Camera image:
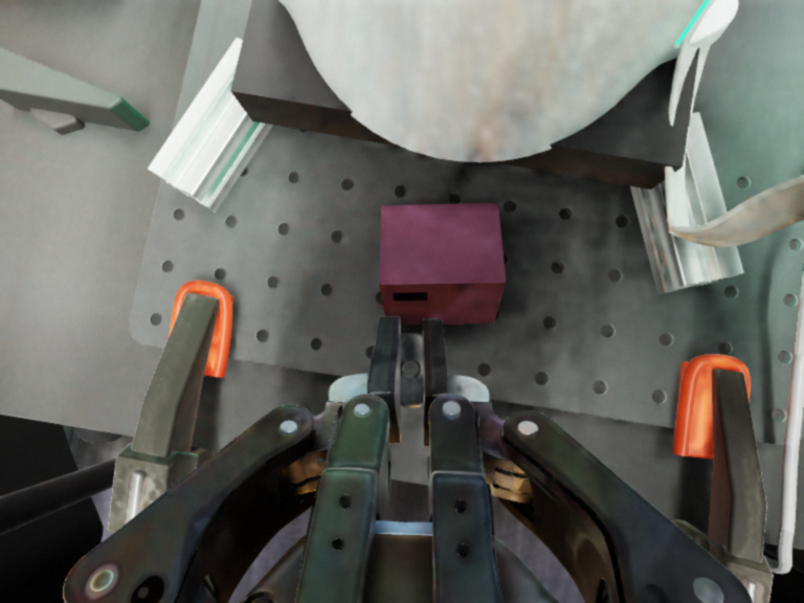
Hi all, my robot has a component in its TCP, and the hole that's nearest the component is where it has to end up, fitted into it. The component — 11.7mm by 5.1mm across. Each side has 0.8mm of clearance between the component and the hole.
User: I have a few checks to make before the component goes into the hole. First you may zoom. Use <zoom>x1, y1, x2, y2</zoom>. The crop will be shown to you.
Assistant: <zoom>310, 220, 550, 460</zoom>
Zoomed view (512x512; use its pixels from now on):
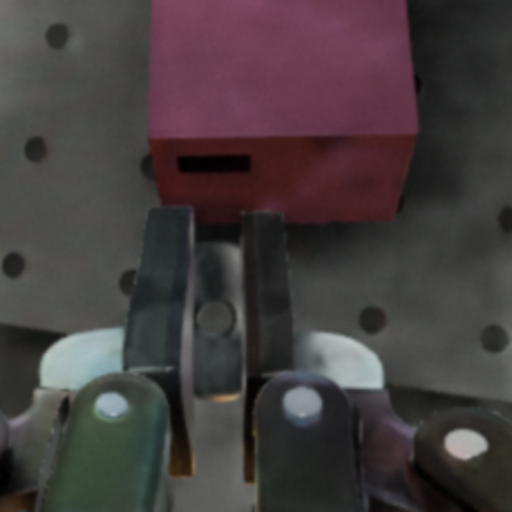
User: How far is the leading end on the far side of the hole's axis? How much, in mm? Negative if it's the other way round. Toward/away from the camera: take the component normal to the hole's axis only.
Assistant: -6.5
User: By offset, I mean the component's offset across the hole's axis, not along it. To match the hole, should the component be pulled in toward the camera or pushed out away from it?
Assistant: Pushed out
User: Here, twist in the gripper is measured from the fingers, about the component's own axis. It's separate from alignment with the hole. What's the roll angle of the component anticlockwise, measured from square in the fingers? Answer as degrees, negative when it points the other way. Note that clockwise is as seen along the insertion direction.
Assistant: 0
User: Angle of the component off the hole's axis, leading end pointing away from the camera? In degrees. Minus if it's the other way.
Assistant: -8
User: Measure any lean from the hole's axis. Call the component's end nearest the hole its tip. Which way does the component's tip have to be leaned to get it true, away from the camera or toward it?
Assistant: Away
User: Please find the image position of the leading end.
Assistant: x=214, y=244
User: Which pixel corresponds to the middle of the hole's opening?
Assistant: x=214, y=164
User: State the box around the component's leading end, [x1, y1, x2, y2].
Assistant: [184, 239, 244, 248]
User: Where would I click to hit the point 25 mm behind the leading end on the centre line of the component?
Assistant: x=215, y=396
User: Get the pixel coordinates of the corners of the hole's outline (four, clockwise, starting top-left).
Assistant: x=176, y=155, x=251, y=154, x=251, y=172, x=178, y=173
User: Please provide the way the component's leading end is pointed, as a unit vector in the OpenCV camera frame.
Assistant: [0.00, -0.94, 0.33]
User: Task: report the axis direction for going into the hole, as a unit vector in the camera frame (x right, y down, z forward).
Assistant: [0.01, -0.89, 0.46]
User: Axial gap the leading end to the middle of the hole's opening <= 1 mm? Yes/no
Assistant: No
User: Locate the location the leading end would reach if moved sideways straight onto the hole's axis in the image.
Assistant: x=214, y=259
